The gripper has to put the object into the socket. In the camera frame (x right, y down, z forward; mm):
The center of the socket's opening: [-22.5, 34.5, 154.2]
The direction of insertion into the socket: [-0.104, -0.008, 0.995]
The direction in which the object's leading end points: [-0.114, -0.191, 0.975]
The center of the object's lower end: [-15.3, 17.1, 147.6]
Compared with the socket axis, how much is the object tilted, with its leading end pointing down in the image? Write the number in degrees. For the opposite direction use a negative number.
-11
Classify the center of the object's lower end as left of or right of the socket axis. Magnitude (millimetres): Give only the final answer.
right, 6.4 mm
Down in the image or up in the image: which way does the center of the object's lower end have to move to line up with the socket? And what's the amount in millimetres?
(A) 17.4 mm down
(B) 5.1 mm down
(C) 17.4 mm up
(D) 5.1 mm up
A
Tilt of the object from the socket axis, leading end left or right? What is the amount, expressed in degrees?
left, 1°
